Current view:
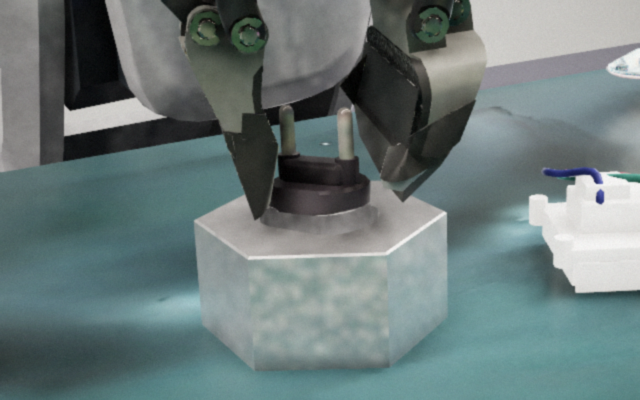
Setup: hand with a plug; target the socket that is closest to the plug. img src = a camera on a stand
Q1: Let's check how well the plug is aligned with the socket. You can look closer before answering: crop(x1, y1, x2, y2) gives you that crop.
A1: crop(200, 70, 410, 280)
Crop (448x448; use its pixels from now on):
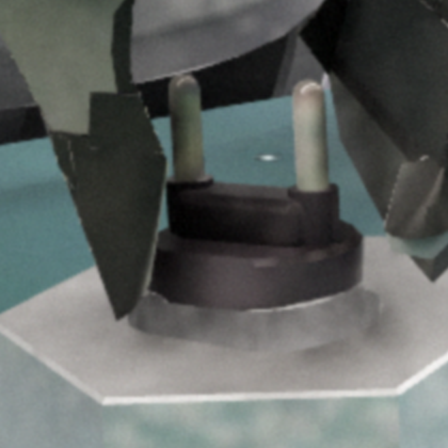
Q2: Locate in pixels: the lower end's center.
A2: (255, 286)
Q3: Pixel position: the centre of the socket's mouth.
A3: (255, 309)
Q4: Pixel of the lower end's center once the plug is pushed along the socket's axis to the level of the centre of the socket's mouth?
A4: (256, 309)
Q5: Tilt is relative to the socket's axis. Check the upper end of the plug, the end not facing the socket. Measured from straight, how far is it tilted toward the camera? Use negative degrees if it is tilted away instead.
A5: -4°
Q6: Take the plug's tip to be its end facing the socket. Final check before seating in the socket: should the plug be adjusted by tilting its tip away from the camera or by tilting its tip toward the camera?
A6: It should be adjusted by tilting its tip 4° away from the camera.
